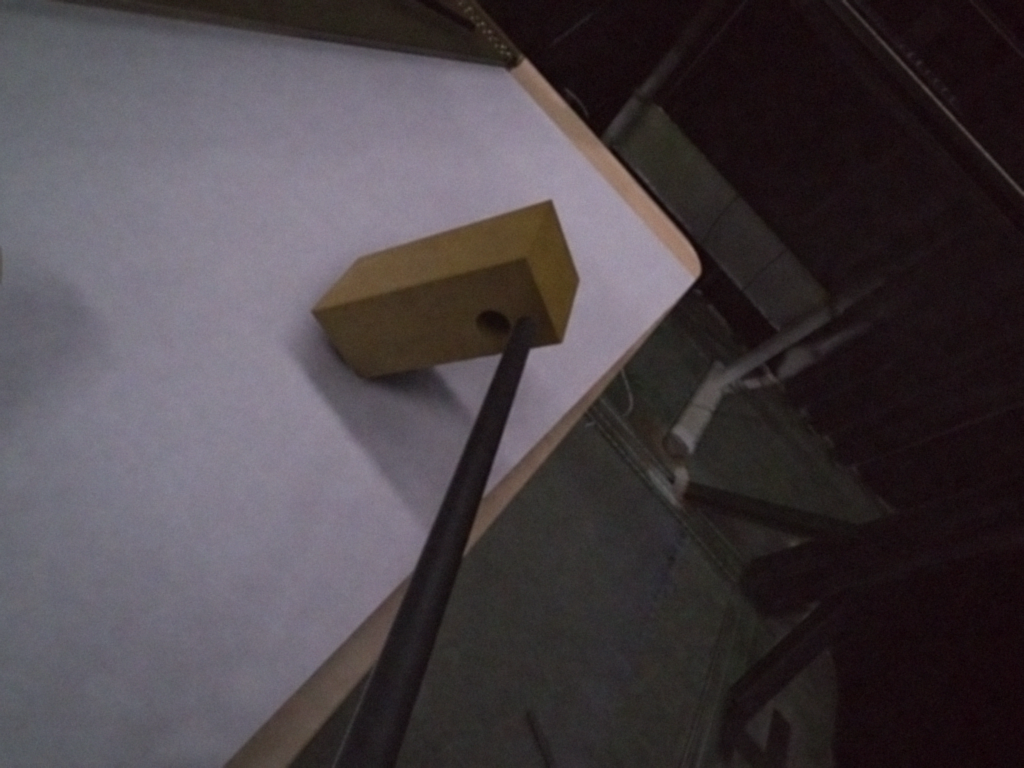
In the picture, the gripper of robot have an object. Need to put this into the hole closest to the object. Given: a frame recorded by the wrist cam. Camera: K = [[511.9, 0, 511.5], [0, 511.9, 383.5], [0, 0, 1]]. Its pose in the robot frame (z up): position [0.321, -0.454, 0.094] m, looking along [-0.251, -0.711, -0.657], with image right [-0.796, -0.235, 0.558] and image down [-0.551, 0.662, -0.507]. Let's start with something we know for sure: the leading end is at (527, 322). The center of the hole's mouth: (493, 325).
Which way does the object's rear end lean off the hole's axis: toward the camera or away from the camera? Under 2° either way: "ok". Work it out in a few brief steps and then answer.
If it were straight, the object would be seen about 38° from end-on
It's seen about 37° from end-on
Its rear end leans 38 - 37 = 1° toward the camera, so its leading end points away from the camera
Final answer: ok

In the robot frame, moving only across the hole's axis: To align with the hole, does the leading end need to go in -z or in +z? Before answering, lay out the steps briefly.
Move right ≈ -5.5 mm, along [-0.96, 0.00, 0.29]
Move away from the camera ≈ 4.9 mm, along [-0.29, 0.00, -0.96]
z: -5.5 × 0.29 + 4.9 × -0.96 = -6.3 mm
Final answer: -z

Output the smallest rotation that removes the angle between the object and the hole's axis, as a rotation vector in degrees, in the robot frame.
[-1, 0, 0]

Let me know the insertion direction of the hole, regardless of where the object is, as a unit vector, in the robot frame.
[0.00, -1.00, 0.00]

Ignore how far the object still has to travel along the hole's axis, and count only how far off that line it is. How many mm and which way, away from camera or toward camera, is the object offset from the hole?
4.9 mm toward the camera.
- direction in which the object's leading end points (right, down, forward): [0.23, -0.65, 0.72]
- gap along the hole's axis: 1.6 mm
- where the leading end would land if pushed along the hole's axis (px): (529, 317)
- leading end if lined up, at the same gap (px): (491, 330)
